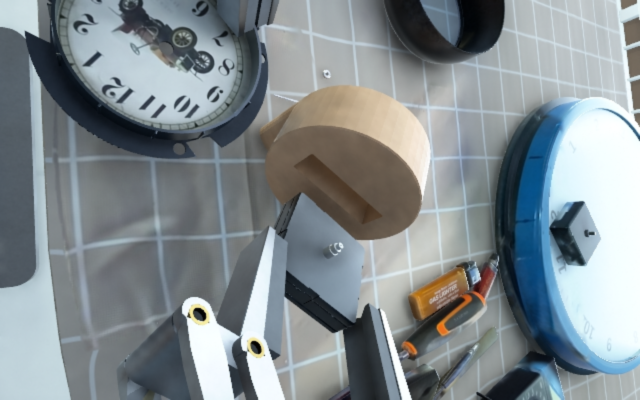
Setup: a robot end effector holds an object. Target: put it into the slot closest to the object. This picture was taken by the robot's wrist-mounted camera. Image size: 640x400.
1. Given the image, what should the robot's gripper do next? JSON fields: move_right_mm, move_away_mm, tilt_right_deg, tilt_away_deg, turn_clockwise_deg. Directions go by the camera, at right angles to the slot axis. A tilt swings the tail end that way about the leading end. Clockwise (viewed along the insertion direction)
{"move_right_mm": 0.0, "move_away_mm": -17.0, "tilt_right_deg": -4, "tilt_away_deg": 14, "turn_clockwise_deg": 0}
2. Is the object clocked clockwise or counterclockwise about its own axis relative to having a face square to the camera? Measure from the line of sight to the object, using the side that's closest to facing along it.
Clockwise
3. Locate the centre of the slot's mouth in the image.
x=339, y=191
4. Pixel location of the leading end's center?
x=326, y=225
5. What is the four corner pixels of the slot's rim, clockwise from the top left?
x=293, y=166, x=312, y=153, x=383, y=216, x=362, y=224
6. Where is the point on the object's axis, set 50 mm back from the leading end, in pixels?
x=308, y=291
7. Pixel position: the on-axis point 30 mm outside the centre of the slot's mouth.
x=323, y=231
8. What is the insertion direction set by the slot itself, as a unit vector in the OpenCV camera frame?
[0.31, -0.73, 0.61]
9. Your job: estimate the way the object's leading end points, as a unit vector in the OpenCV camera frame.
[0.19, -0.60, 0.78]
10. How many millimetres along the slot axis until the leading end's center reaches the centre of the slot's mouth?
14.4 mm
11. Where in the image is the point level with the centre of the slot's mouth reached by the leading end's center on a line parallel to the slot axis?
x=332, y=208
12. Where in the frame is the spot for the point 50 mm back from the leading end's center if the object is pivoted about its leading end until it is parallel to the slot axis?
x=297, y=300
